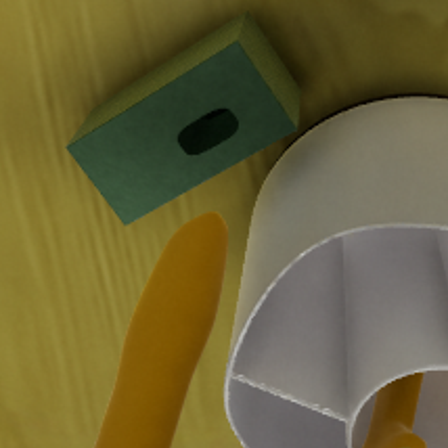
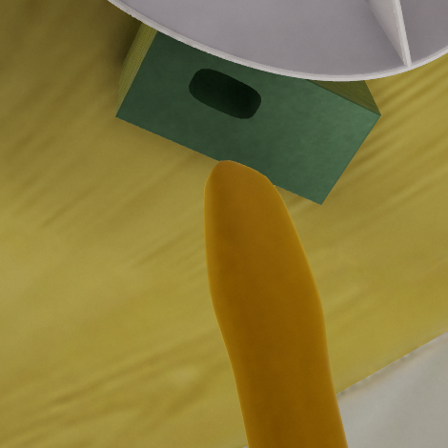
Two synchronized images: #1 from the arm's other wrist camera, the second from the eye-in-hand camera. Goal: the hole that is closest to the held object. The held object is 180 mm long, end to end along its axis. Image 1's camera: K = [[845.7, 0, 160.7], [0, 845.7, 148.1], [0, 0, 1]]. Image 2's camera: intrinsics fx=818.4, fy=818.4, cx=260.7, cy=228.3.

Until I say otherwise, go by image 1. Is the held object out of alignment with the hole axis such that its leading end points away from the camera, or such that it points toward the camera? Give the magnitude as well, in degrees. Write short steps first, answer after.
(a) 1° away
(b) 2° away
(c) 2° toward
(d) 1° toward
If it were straight, the held object would be seen about 29° from end-on
It's seen about 31° from end-on
Its rear end leans 31 - 29 = 2° away from the camera, so its leading end points toward the camera
So: c

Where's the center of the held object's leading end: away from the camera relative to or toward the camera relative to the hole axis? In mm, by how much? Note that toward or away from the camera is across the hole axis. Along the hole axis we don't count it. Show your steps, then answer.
Image 1: leading end at (202, 222), hole at (207, 132)
Image 2: leading end at (238, 172), hole at (225, 94)
Let g be the gap along the axis, d the offset away from image 1's camera, and s the offset to the right in image 1
s ≈ 6.7 mm
In image 1 it looks 24.3 mm out along the axis: 0.4 g + 0.92 d - 0.03 s = 24.3
In image 2 it looks 18.4 mm out along the axis: 0.42 g - 0.09 d - 0.9 s = 18.4
Solving: g = 58.4 mm, d = 1.2 mm
So: 1.2 mm away

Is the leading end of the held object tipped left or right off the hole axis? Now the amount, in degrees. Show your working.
Leading end at (202, 222)
50 mm back along its center line: (168, 332)
If it were straight, that would be at (173, 327)
The difference has a component of 3.7 px left
At about 4.44 px/mm, that's 3.7 / 4.44 = 0.8 mm
Its rear end leans asin(0.8 / 50) = 1° that way, so its leading end points right
So: 1° right

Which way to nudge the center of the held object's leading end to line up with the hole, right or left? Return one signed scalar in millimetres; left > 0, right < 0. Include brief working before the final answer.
Leading end at (202, 222), hole at (207, 132)
Gap along the axis ≈ 58.9 mm
Pushed straight in, it lands at (225, 141)
Its miss has a component of 19.5 px right
Scale that way ≈ 2.93 px/mm
Offset = 19.5 / 2.93 = 6.7 mm
So: 6.7

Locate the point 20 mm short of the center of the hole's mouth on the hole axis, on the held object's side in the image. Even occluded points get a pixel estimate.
(199, 155)

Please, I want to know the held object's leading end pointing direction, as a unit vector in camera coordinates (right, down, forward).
[0.20, -0.42, 0.89]

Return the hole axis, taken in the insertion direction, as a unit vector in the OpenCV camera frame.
[0.18, -0.39, 0.90]

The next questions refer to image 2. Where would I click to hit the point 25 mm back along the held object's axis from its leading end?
(251, 231)

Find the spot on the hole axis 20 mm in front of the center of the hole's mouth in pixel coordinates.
(229, 124)

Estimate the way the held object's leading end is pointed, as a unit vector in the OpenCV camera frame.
[-0.13, -0.56, 0.82]

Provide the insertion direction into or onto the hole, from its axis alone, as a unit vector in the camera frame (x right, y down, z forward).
[-0.09, -0.55, 0.83]

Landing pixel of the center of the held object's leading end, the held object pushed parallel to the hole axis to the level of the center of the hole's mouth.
(224, 73)
